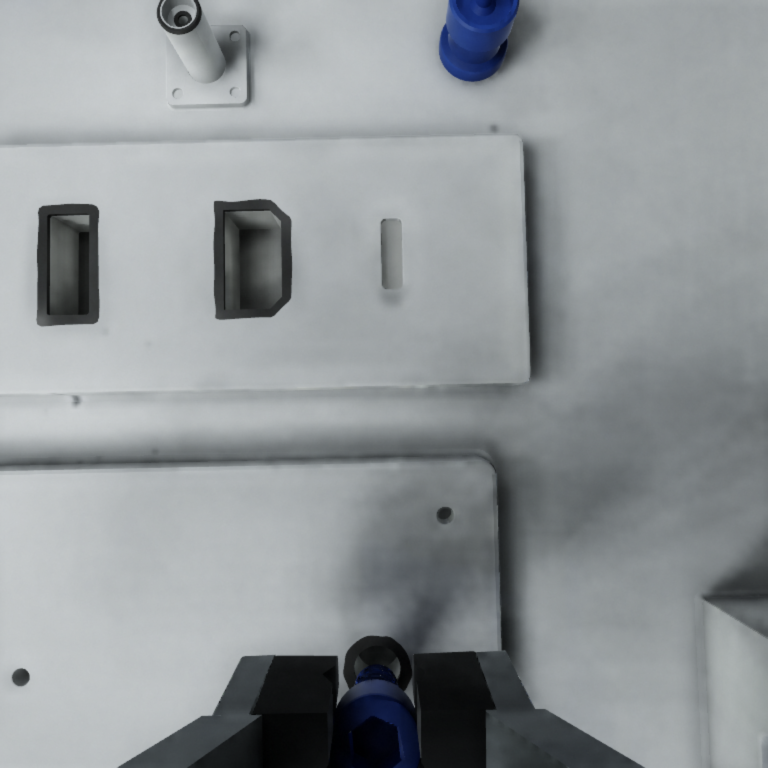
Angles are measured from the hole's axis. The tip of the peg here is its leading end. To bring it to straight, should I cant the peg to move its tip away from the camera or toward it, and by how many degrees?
Tip toward the camera, 13°

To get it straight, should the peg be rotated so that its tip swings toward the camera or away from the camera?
Toward the camera

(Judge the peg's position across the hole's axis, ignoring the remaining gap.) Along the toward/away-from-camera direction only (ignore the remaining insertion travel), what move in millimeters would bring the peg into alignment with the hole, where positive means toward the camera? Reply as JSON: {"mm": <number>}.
{"mm": 2}

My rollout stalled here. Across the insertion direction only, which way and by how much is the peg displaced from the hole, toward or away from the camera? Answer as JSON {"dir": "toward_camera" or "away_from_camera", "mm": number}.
{"dir": "away_from_camera", "mm": 2}

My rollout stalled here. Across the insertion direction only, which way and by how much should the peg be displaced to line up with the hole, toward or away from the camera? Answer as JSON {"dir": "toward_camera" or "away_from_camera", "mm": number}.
{"dir": "toward_camera", "mm": 2}
